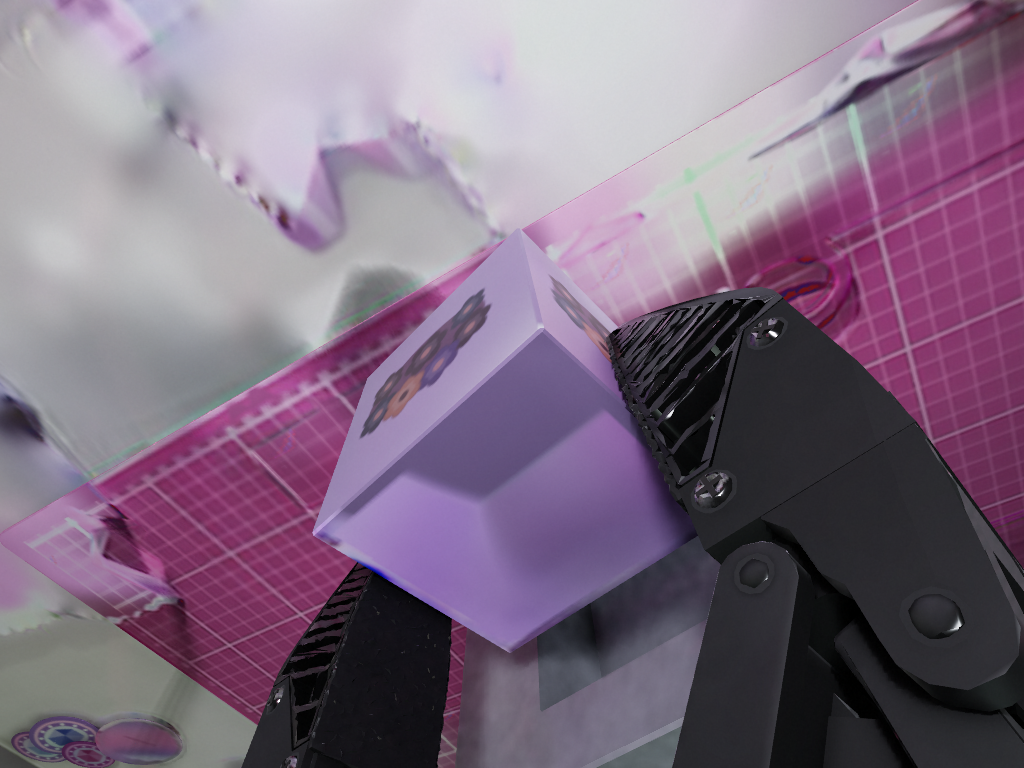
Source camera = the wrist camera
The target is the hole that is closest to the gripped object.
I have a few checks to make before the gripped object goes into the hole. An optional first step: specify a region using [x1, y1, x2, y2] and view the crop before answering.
[420, 208, 980, 768]
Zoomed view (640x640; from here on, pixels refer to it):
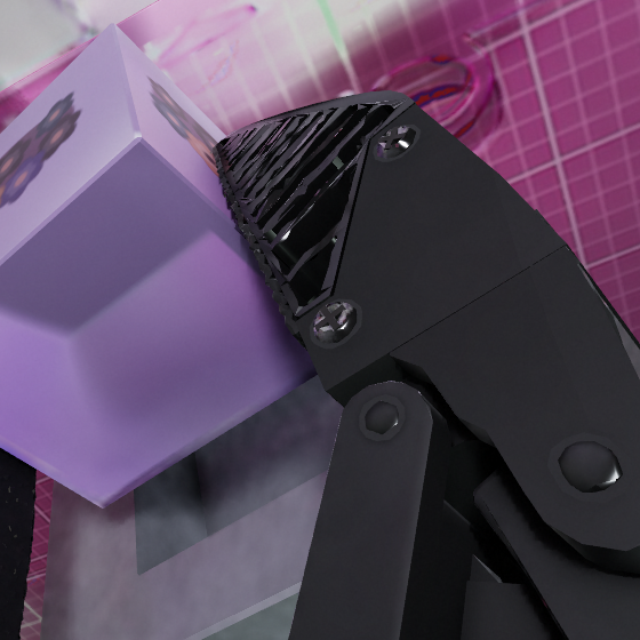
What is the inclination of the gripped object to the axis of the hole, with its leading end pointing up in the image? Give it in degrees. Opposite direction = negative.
+1.3
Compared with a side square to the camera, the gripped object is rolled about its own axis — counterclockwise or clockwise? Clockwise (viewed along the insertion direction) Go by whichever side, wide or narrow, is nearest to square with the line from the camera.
Clockwise
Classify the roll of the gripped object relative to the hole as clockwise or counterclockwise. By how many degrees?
Counterclockwise, 0.7 degrees
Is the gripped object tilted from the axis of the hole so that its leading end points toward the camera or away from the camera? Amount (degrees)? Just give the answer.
Away, 3.4 degrees
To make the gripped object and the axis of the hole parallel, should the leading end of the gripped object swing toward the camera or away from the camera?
Toward
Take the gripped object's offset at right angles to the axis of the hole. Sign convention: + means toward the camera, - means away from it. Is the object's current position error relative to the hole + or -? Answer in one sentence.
The error is -.
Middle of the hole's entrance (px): (237, 374)
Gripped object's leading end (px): (196, 327)
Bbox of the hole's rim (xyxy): [127, 214, 433, 576]
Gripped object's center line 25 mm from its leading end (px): (126, 271)
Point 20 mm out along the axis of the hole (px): (183, 329)
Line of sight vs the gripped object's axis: 52.8 degrees
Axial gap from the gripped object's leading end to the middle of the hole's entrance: 14.6 mm
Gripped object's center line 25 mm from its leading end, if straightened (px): (125, 267)
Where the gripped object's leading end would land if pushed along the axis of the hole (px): (233, 358)
